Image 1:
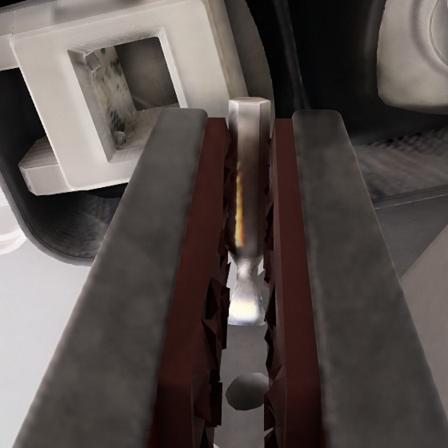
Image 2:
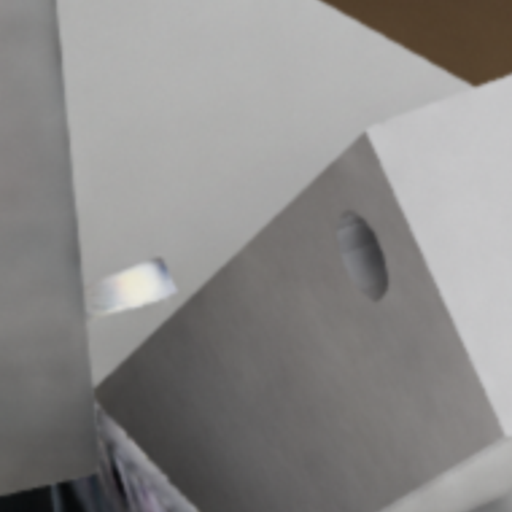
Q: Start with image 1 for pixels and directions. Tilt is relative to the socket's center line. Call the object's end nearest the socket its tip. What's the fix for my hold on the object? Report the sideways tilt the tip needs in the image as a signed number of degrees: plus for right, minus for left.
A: 17°
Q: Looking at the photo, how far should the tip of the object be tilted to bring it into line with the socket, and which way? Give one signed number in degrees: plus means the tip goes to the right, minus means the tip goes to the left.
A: 17°
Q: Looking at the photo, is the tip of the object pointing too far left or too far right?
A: It's pointing too far left.
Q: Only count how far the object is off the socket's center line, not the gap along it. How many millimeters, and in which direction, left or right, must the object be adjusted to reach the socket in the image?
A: 2.3 mm, left
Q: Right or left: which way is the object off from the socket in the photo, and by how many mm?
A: Right, 2.3 mm
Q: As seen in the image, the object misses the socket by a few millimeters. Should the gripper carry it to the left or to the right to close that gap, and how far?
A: To the left, 2.3 mm
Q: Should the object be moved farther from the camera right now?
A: Yes
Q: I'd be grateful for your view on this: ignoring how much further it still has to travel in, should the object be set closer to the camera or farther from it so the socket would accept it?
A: farther
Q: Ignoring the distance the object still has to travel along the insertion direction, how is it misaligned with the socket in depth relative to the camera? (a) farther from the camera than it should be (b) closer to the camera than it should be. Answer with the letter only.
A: b
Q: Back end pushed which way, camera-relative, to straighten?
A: Toward the camera.
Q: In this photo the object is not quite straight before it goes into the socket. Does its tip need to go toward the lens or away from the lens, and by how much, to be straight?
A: Away from the lens, 9°
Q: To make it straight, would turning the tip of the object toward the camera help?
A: No
